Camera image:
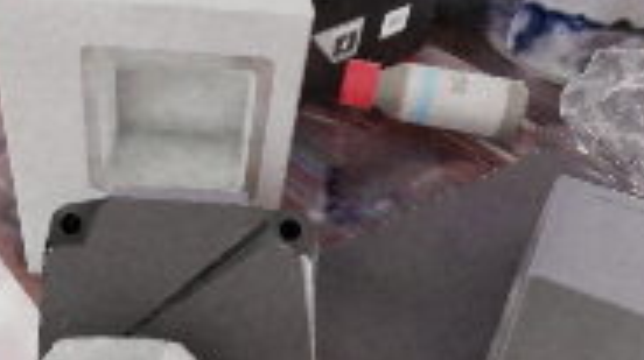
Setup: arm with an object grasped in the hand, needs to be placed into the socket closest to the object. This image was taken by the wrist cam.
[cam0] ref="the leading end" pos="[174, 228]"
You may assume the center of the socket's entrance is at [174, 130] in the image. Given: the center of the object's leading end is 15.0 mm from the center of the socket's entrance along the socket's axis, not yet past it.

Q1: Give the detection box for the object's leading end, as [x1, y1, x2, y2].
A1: [106, 182, 245, 269]
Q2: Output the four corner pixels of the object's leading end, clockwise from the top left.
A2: [106, 182], [245, 186], [233, 269], [111, 265]
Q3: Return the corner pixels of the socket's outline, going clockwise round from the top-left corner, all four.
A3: [95, 59], [258, 71], [242, 191], [102, 180]
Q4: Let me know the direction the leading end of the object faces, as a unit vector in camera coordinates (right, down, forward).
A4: [0.00, -0.71, 0.71]
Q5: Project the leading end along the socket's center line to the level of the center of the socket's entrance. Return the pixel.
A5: [177, 203]
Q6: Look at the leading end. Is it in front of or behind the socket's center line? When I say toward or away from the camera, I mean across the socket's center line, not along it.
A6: behind
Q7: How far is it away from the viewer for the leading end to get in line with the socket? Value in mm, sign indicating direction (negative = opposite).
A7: -36
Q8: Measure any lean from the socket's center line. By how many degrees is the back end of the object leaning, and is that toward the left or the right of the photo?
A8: 4°, toward the right.
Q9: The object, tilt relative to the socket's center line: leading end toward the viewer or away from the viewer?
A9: toward
